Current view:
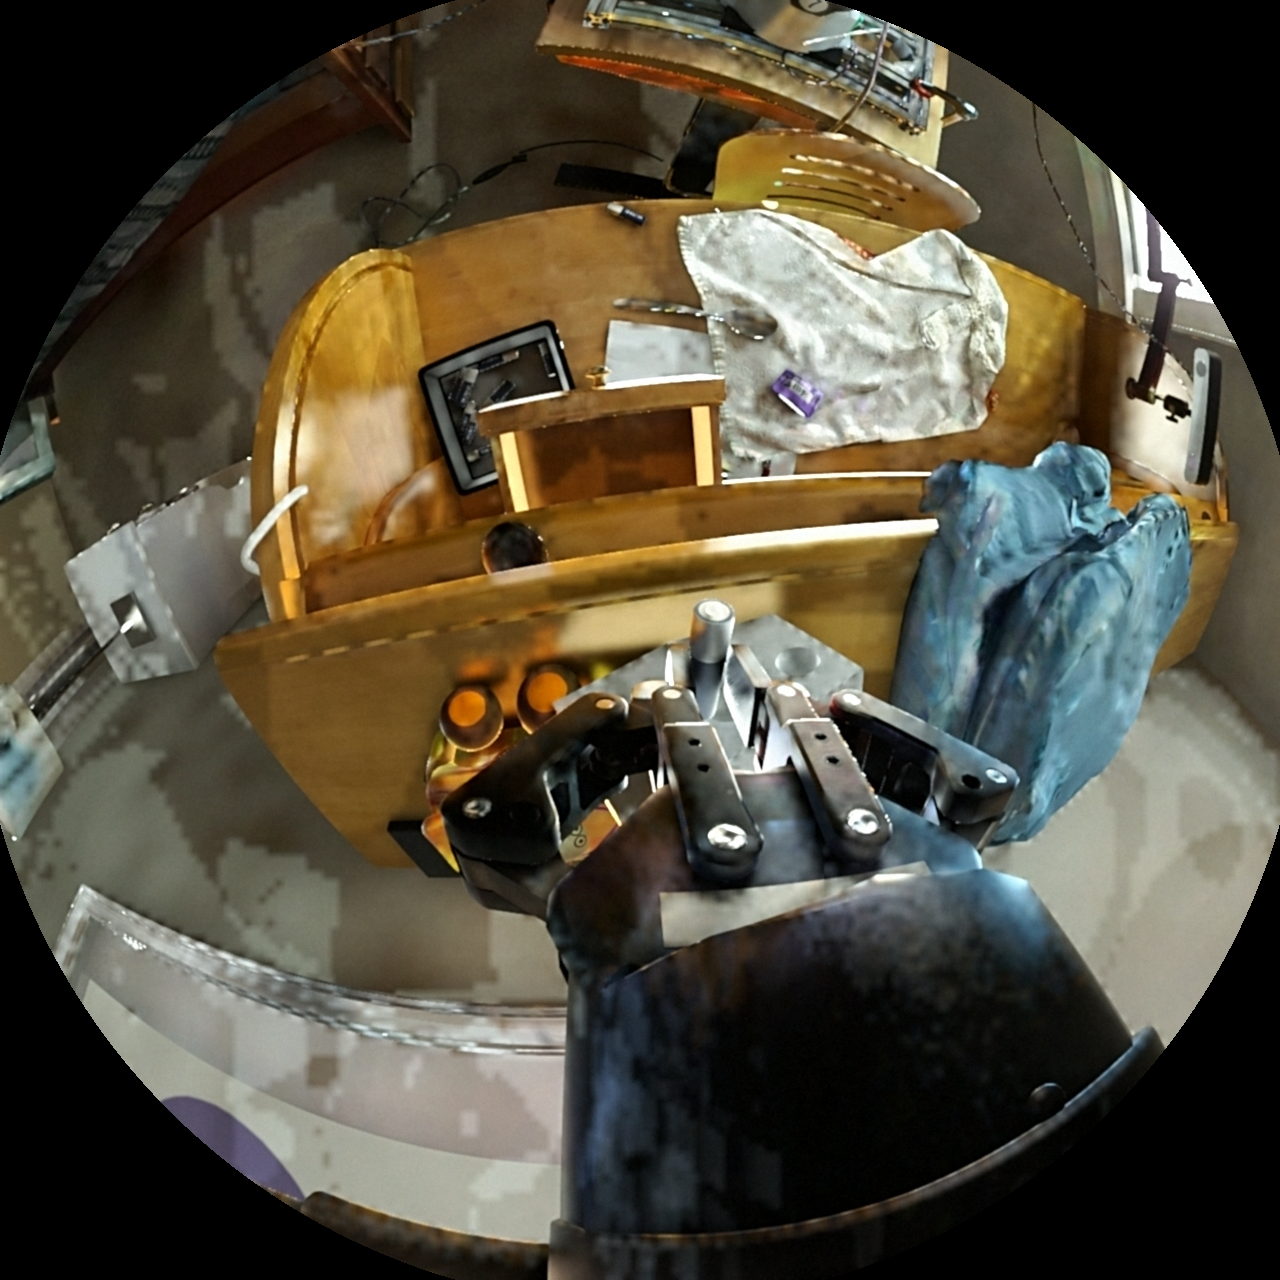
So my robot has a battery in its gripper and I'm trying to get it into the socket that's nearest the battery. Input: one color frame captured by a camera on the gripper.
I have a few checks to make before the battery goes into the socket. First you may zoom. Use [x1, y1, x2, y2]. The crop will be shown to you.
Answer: [610, 600, 780, 770]
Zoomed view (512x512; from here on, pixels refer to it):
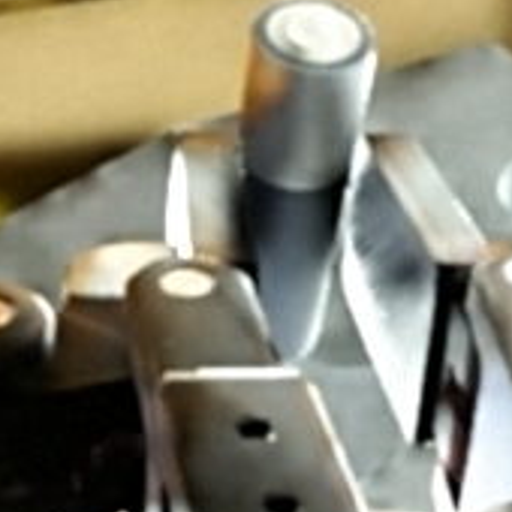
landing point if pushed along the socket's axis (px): (270, 348)
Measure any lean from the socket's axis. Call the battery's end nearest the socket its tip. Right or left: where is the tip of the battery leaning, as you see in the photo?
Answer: left
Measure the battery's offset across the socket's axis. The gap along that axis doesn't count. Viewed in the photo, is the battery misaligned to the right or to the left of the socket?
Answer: Left
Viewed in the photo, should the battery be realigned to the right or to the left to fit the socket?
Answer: Right
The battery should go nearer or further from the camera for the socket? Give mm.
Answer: Further, 3.0 mm.
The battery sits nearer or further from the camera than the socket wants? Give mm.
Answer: Nearer, 3.0 mm.
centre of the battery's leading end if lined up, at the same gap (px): (350, 292)
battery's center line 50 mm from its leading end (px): (313, 28)
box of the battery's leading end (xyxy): [212, 288, 316, 368]
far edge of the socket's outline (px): (343, 267)
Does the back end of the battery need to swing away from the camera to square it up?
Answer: Yes
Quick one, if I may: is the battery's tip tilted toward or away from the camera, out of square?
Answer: Away
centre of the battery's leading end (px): (264, 327)
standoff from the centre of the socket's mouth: 4.3 mm
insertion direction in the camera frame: [0.25, 0.79, 0.56]
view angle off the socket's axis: 46°
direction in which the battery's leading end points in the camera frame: [-0.02, 0.76, 0.65]
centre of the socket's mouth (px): (354, 314)
